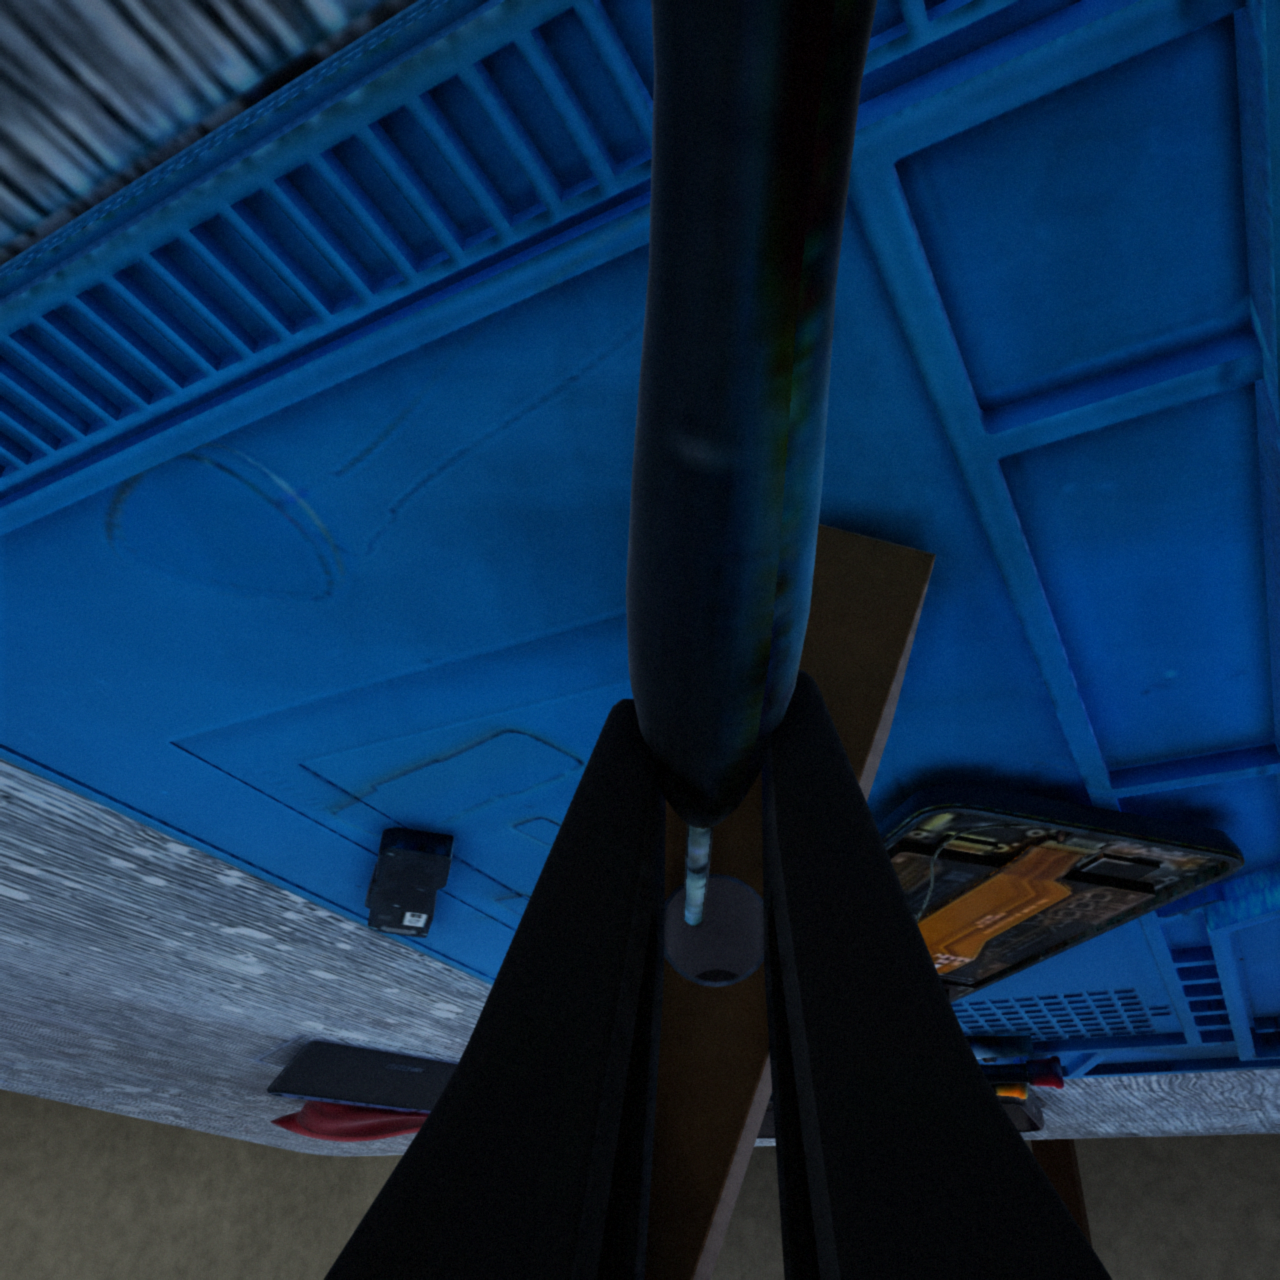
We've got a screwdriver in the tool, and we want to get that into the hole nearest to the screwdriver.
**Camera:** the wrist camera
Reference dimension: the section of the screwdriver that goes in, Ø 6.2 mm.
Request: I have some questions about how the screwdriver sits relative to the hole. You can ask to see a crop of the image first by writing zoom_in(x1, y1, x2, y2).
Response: zoom_in(580, 810, 820, 1050)
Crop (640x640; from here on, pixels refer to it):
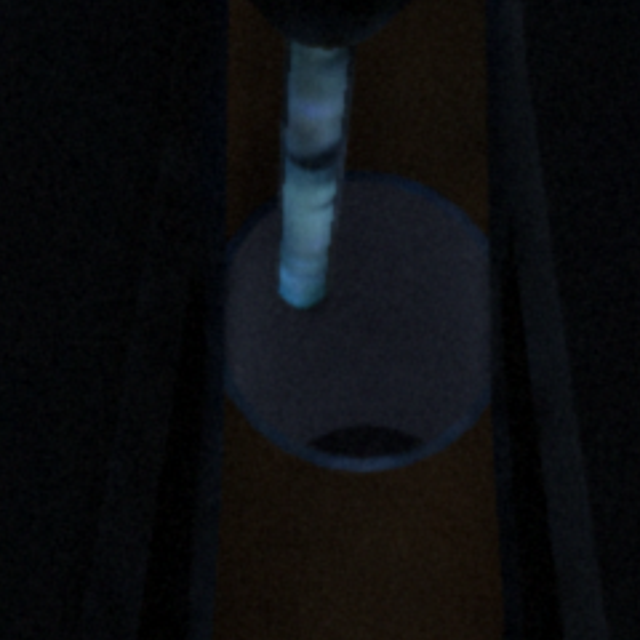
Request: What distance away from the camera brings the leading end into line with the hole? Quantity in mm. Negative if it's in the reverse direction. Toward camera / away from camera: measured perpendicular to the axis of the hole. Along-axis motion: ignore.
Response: -0.5
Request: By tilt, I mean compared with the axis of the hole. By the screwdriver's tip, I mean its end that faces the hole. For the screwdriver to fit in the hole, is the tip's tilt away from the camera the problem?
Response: Yes
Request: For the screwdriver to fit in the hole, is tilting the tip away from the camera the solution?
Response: No
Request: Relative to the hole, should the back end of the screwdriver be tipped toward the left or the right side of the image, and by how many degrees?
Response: Toward the left side, 3 degrees
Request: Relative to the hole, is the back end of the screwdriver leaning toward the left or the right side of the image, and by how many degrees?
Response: Toward the right side, 3 degrees
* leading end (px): [301, 300]
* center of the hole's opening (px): [359, 316]
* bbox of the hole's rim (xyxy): [219, 181, 501, 459]
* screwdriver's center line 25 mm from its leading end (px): [318, 82]
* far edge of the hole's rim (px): [349, 181]
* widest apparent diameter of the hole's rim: 283 px
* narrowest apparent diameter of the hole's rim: 275 px
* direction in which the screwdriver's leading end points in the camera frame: [0.02, 0.54, 0.84]
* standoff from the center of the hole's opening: 0.9 mm
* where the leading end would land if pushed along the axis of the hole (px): [302, 307]
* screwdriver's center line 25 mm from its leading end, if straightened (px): [278, 64]
